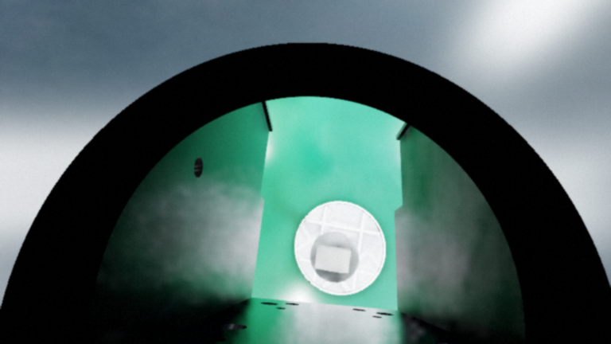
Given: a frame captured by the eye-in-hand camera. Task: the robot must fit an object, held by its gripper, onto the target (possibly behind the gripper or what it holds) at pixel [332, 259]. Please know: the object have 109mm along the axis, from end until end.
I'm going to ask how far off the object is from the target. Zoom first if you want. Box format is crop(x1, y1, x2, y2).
crop(220, 120, 430, 330)
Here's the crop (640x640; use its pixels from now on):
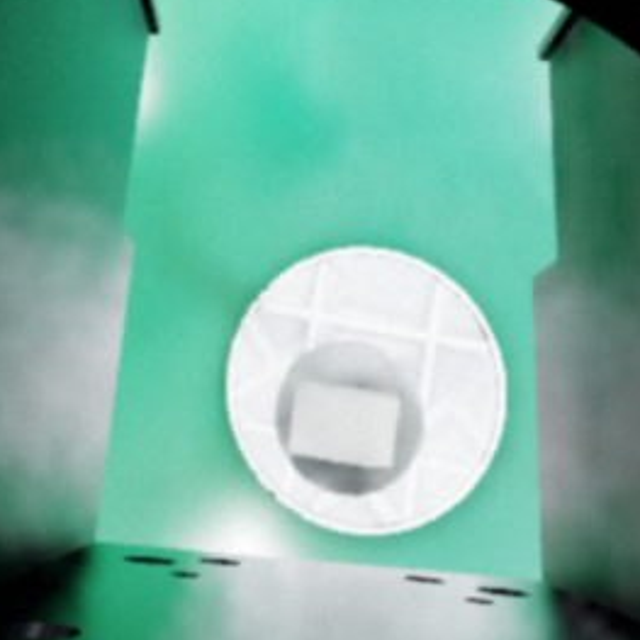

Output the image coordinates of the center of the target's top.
(343, 425)

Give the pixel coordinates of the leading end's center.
(324, 410)

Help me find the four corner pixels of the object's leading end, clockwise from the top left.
(120, 245), (545, 278), (558, 599), (77, 556)

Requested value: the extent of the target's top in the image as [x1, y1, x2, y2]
[284, 379, 402, 474]

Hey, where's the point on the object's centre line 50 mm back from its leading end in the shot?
(364, 371)

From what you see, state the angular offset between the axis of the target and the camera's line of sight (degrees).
5 deg

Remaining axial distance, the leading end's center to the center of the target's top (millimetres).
Unclear when looking along the axis: about 22 to 38 mm. A look from the side would settle it.

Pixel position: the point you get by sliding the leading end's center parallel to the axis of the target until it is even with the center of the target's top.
(330, 395)

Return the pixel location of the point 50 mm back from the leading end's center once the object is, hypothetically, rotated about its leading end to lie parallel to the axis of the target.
(301, 459)

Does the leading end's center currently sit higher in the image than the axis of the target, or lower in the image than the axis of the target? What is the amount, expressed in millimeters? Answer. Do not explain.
Higher, 5.1 mm

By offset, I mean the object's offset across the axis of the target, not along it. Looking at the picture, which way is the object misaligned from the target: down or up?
Up

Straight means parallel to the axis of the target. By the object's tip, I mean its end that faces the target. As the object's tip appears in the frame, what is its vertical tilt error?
Tip tilted down

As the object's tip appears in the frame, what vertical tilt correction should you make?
Tip tilted up

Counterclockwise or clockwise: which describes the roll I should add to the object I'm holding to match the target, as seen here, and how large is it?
Clockwise, 6°.

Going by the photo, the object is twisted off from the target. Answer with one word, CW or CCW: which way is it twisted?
CCW

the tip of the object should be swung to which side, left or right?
right

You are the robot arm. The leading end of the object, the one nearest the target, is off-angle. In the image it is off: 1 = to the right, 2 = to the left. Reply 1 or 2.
2
